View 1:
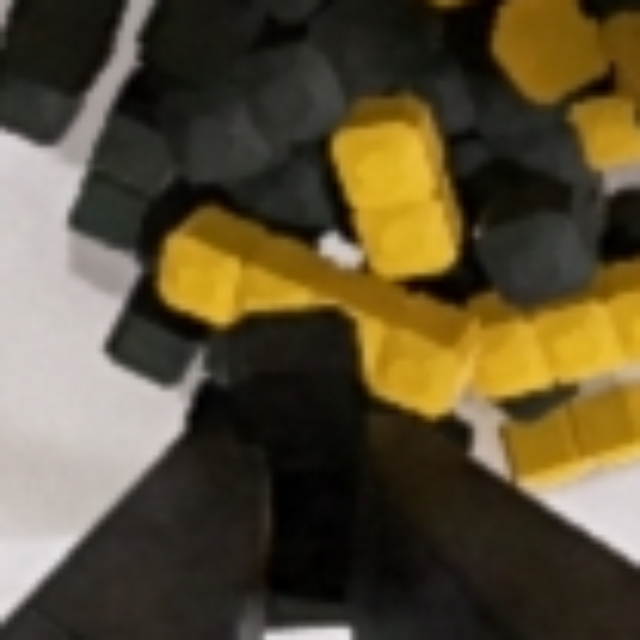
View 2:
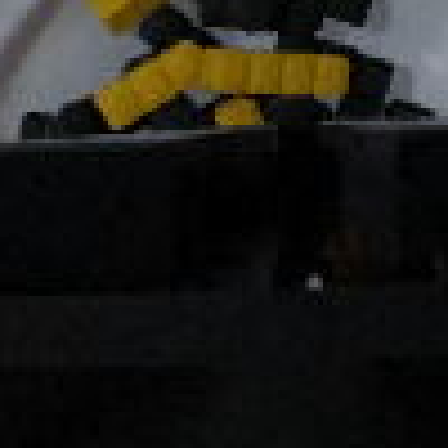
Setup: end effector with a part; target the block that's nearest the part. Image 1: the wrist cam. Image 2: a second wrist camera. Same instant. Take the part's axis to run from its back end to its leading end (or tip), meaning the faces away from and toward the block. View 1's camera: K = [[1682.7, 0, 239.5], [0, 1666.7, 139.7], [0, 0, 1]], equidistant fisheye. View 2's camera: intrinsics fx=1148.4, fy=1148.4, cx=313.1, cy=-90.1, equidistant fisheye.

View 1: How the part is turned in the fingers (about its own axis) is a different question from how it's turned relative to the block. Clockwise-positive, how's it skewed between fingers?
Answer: -5.1°
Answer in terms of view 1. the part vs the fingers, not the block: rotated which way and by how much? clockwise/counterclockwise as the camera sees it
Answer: counterclockwise, 5.1°
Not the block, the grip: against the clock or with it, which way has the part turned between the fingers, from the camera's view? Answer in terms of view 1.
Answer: against
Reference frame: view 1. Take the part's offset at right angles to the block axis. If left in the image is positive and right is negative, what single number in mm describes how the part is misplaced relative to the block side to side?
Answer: +1.7 mm
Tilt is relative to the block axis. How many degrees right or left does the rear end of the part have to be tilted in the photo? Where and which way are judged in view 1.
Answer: 14.8° left.
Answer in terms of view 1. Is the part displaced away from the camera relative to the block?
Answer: Yes
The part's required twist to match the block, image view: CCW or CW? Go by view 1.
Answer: CCW
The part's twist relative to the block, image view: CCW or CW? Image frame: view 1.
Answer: CW
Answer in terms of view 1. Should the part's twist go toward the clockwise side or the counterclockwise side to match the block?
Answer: counterclockwise
